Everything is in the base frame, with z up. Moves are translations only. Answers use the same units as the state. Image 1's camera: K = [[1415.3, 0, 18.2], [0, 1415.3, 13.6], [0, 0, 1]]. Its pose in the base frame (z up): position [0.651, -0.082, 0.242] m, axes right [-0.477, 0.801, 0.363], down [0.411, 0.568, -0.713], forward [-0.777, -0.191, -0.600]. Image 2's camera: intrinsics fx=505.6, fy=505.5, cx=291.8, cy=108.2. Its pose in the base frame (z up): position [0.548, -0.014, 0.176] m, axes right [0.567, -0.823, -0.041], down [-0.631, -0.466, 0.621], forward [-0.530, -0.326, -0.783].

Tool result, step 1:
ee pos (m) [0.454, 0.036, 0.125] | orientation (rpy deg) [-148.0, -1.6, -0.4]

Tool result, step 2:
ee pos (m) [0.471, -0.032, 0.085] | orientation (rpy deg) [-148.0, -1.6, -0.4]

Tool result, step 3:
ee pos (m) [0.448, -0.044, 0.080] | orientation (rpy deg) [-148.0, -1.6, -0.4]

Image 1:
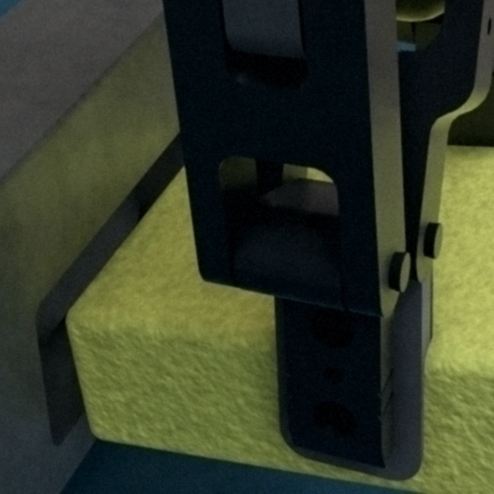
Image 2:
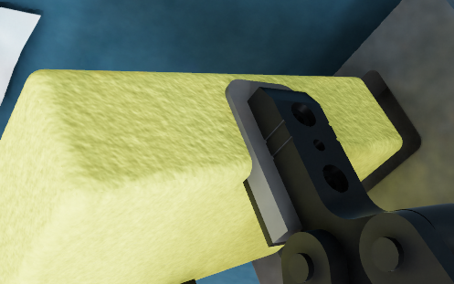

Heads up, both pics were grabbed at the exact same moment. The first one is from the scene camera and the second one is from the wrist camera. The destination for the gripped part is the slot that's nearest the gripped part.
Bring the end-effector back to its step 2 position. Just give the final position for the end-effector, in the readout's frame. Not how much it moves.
[0.471, -0.032, 0.085]
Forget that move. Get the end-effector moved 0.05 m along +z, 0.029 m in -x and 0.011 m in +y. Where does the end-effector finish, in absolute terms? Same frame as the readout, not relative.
[0.419, -0.033, 0.130]
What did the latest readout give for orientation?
[-148.0, -1.6, -0.4]
